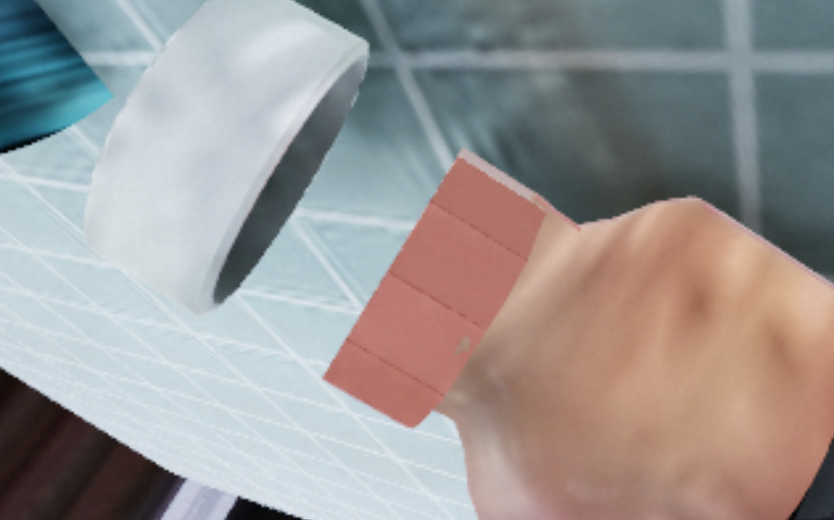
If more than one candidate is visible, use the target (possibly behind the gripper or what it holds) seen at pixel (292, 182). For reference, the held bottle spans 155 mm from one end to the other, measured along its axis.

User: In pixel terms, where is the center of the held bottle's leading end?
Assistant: (391,262)
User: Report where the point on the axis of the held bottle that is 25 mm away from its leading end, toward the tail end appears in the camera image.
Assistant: (547,354)
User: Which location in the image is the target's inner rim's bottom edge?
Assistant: (217,304)
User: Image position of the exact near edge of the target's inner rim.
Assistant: (272,168)
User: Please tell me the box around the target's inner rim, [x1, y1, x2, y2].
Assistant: [211, 60, 364, 304]
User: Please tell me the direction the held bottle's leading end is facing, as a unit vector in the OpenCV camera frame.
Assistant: [-0.84, -0.51, -0.15]
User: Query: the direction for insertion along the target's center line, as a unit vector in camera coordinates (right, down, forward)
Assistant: [-0.85, -0.50, -0.17]
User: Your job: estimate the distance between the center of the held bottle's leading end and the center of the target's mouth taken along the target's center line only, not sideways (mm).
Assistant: 17
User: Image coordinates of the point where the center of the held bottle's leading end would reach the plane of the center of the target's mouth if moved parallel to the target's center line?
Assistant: (279,197)
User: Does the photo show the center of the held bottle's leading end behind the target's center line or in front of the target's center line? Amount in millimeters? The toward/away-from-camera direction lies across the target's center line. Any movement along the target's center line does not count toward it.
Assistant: Can't tell exactly from this view: somewhere between 9 mm in front and 2 mm behind. I'd look again from closer, or from another side.
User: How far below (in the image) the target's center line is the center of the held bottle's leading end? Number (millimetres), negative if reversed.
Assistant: 3
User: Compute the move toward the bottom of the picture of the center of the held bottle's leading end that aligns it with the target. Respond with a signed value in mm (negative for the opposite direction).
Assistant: -3
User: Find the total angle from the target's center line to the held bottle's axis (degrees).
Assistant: 1
